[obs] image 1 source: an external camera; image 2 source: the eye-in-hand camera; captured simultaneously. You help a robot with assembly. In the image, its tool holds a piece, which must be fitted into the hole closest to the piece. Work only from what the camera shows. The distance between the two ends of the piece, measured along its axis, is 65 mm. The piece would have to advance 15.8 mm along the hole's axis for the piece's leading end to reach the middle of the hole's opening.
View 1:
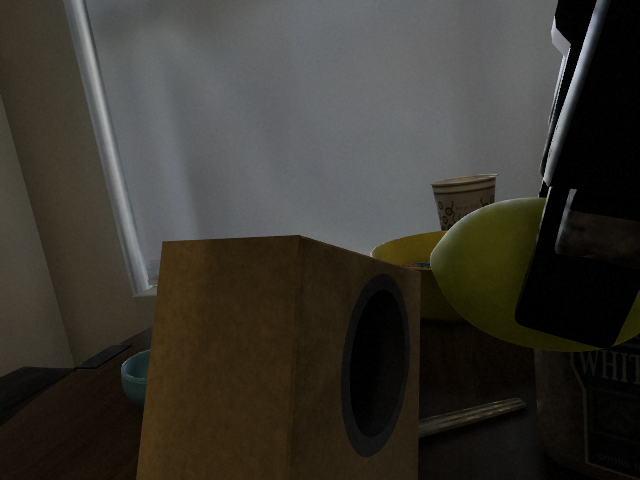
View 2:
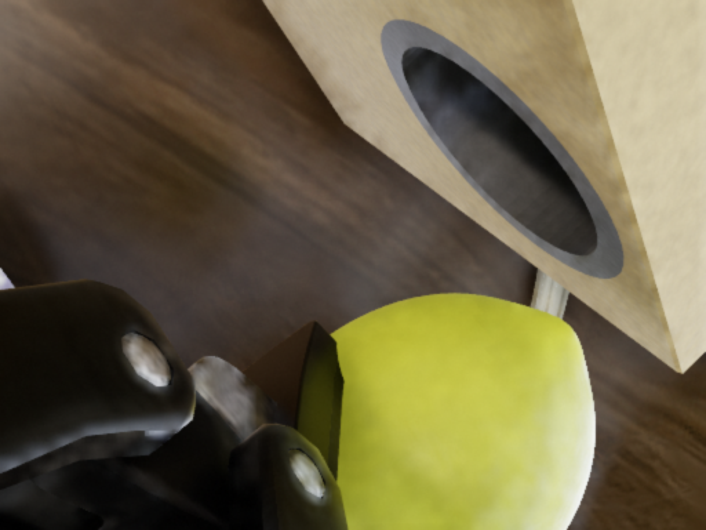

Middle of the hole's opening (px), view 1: (381, 360)
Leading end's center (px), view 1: (430, 257)
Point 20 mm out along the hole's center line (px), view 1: (441, 368)
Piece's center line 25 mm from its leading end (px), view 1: (512, 269)
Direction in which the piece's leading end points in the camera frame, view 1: [-0.90, -0.13, 0.41]
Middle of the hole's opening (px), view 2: (494, 155)
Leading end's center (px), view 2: (571, 327)
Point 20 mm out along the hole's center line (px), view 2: (413, 230)
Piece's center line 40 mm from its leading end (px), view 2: (371, 493)
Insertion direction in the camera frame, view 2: [0.73, -0.68, 0.06]
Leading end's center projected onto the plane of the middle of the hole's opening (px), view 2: (647, 255)
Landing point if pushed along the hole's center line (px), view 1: (385, 258)
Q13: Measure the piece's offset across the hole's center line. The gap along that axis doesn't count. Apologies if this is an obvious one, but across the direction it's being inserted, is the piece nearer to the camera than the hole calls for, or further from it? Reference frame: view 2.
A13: nearer
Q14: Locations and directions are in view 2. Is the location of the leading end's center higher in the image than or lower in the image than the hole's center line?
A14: Lower
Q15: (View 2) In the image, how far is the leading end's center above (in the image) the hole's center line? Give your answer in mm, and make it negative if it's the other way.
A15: -28.8
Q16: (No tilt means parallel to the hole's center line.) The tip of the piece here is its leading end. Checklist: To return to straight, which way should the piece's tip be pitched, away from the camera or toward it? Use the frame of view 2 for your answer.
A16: The tip should be pitched 10.7° away from the camera.
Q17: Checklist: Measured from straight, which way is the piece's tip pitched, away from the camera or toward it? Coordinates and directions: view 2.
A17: The tip is pitched 10.7° toward the camera.
